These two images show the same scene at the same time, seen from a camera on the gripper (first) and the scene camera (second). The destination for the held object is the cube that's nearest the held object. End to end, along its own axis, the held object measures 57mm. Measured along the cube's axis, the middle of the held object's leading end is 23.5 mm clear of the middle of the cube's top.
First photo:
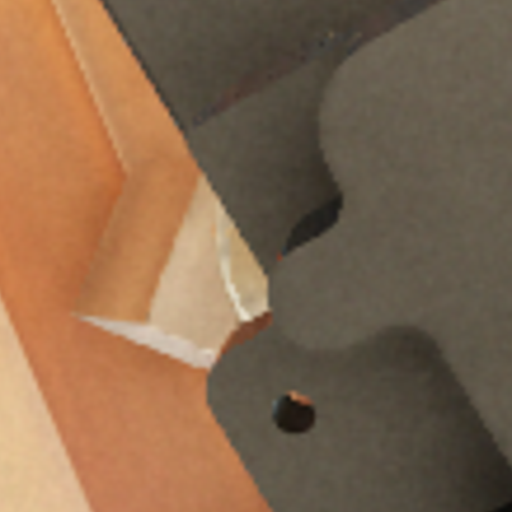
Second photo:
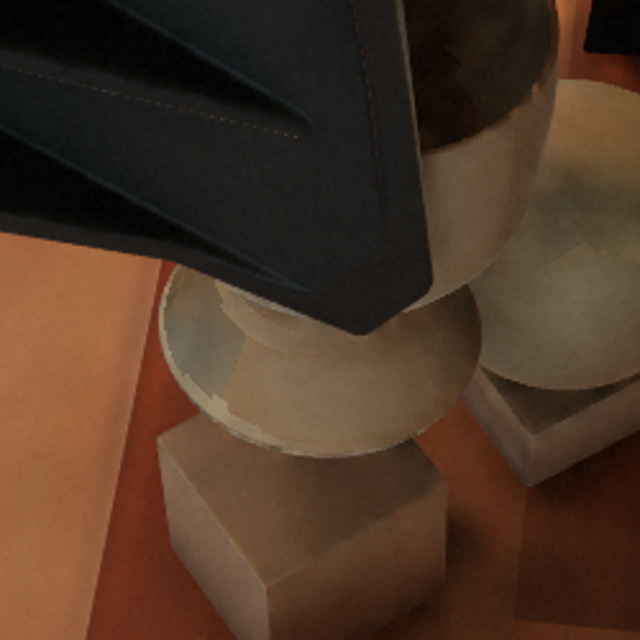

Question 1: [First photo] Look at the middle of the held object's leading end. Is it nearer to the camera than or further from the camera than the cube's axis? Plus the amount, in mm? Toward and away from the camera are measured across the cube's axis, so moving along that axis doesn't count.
0.0 mm
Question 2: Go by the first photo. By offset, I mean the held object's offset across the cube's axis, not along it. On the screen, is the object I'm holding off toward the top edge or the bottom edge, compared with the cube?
top
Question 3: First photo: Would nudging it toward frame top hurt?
Yes
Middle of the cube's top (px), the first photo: [246, 267]
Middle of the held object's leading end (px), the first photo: [326, 234]
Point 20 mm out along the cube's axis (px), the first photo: [312, 270]
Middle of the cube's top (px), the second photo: [300, 458]
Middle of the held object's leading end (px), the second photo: [319, 334]
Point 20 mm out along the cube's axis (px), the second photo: [295, 377]
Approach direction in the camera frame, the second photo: [0.02, 0.57, 0.82]
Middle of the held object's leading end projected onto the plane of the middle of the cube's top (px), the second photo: [323, 431]
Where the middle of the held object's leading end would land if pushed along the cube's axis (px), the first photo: [248, 234]
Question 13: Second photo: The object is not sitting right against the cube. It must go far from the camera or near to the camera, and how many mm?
Near to the camera, by 4.0 mm.
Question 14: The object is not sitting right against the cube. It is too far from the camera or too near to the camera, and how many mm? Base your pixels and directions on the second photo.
Too far from the camera, by 4.0 mm.
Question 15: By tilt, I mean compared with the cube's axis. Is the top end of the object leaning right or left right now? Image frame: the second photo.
Right
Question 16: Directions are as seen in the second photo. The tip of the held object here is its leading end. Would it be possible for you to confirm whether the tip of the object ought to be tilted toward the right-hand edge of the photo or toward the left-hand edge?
It ought to be tilted toward the right-hand edge.
